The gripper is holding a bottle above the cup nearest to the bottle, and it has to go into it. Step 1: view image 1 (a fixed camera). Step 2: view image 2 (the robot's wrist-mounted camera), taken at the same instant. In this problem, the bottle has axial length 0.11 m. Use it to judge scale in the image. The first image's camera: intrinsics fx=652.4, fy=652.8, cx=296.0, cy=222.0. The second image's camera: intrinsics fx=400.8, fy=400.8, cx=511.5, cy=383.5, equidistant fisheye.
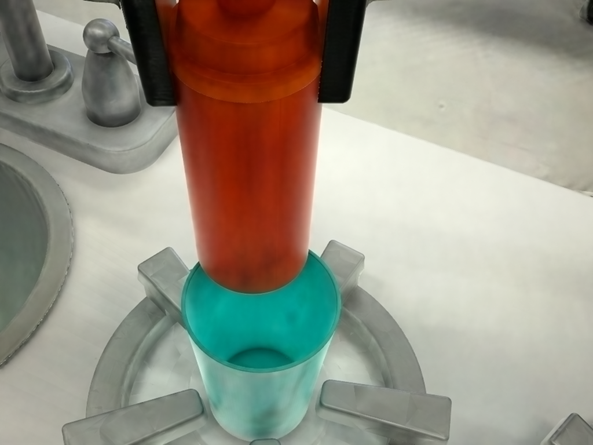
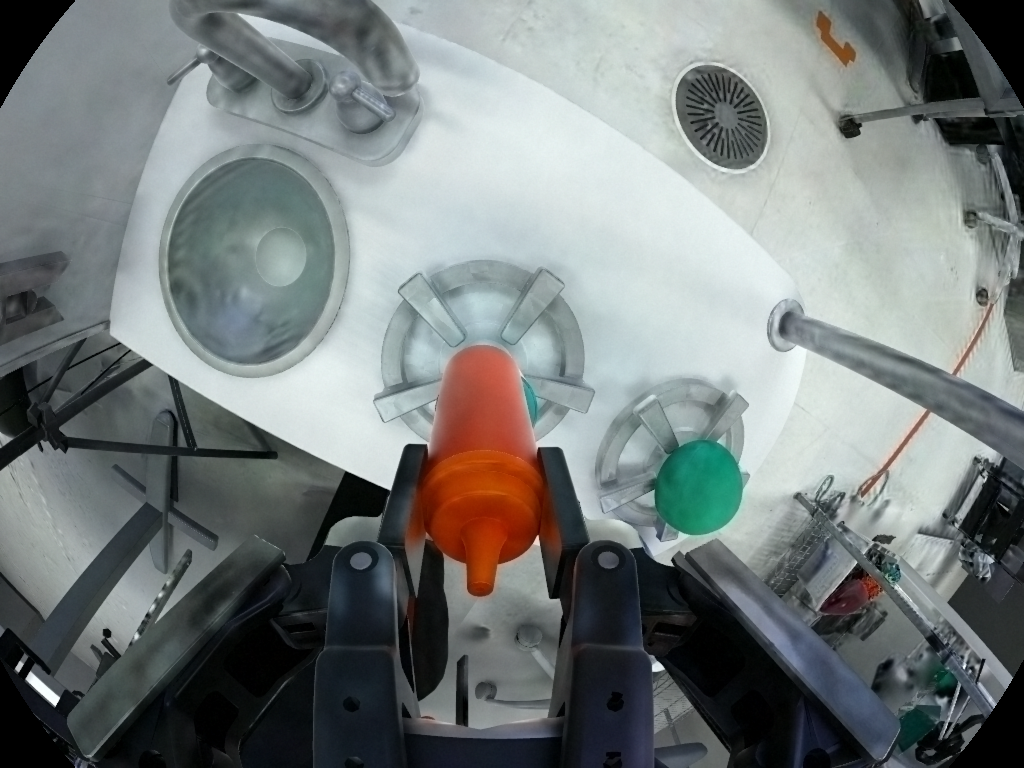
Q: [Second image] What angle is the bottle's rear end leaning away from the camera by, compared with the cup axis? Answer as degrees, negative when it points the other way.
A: 1

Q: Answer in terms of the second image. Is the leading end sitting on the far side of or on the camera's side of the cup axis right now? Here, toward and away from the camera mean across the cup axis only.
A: Camera's side

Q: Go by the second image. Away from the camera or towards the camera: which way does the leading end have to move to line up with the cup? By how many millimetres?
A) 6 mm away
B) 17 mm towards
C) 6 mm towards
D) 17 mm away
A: D
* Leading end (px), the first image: (252, 249)
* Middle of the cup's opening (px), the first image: (261, 298)
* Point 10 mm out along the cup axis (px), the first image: (261, 279)
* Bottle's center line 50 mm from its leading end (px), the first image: (255, 134)
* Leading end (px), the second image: (481, 381)
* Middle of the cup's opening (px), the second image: (486, 413)
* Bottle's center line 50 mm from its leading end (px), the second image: (486, 434)
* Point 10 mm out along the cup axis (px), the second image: (487, 423)
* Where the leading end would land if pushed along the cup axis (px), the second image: (481, 379)
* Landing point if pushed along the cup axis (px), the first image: (252, 253)

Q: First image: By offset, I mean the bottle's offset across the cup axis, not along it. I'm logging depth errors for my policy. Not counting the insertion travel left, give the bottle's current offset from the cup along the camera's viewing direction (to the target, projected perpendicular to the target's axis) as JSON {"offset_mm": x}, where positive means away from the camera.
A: {"offset_mm": 17}

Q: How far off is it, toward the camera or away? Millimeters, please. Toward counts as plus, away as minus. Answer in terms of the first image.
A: -17 mm
